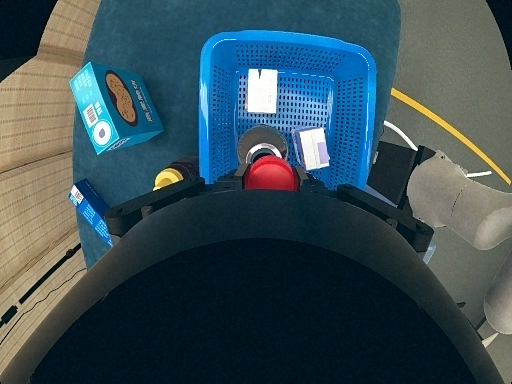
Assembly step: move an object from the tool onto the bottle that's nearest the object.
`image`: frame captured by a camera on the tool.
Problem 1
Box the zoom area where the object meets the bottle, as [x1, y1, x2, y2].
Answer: [210, 140, 310, 240]
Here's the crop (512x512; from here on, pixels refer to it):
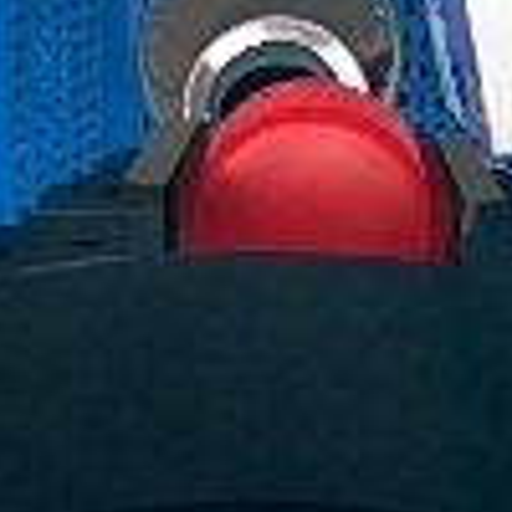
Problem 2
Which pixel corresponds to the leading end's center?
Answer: x=313, y=189
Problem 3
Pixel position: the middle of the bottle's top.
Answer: x=279, y=129
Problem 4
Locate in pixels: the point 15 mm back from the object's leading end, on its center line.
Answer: x=313, y=223
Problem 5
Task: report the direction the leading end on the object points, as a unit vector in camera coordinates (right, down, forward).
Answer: [0.07, -0.35, 0.94]
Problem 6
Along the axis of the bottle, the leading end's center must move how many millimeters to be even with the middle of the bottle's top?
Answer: Can't tell exactly from nearly end-on: about 15 to 34 mm. A look from the side would help.
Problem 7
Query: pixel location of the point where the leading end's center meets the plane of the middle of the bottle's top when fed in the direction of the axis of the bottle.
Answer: x=302, y=139
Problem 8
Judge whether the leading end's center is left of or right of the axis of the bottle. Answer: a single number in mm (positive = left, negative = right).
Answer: -3.7
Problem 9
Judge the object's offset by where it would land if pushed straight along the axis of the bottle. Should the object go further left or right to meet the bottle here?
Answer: left
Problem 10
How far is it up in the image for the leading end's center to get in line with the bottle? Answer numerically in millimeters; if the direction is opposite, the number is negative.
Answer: +1.6
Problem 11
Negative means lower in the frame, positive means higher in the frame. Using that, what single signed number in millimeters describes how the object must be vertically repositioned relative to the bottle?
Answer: +1.6 mm
